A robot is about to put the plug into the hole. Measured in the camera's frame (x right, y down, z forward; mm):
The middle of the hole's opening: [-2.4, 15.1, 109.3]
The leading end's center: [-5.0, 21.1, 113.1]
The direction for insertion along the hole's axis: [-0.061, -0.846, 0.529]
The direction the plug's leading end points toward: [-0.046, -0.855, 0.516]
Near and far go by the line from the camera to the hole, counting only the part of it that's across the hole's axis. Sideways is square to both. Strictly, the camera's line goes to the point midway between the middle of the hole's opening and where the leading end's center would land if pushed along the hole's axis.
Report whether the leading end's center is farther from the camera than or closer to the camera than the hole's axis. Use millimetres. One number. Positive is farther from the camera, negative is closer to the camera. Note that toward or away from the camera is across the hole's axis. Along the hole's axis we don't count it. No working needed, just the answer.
6.5

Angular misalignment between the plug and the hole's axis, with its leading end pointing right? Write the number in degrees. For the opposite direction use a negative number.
1

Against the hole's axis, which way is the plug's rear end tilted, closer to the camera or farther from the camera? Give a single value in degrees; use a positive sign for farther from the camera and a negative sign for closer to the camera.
1

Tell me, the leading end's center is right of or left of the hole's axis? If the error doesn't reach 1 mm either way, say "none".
Left
